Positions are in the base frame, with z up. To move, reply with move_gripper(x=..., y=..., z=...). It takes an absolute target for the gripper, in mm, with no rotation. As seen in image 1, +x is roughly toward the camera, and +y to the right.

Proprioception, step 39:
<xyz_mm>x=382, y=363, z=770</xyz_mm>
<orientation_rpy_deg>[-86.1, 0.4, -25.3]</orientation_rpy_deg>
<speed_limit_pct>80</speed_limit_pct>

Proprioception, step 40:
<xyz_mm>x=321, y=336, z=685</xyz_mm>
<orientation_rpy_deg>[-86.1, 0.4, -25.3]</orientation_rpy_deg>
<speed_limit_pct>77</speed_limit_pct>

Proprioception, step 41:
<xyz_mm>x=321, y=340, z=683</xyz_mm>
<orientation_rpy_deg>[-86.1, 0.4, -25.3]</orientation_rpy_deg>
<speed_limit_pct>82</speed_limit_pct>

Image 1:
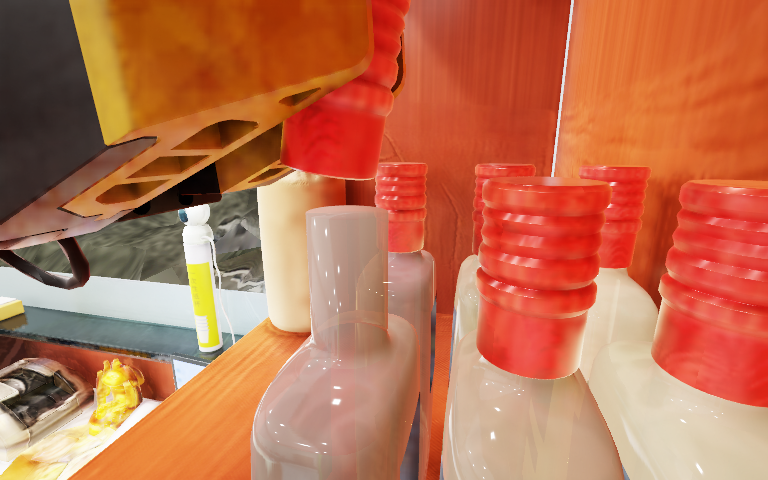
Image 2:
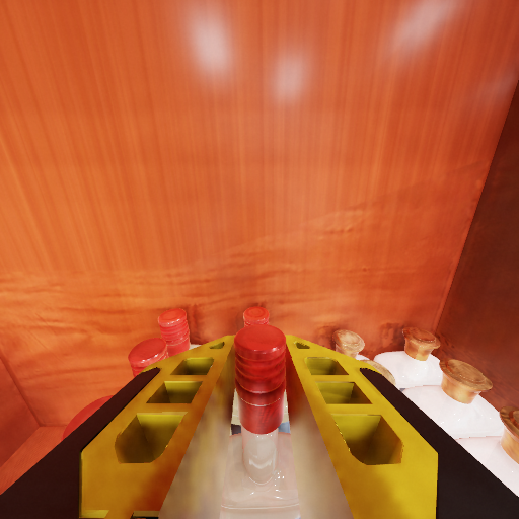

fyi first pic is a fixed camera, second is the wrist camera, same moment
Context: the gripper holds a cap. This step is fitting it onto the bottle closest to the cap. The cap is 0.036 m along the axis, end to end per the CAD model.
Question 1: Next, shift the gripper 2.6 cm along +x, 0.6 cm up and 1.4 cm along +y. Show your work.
Now at x=321, y=340, z=683
Move by x=26, y=14, z=6
x: 321 + 26 = 347
y: 340 + 14 = 354
z: 683 + 6 = 689
Final answer: move_gripper(x=347, y=354, z=689)
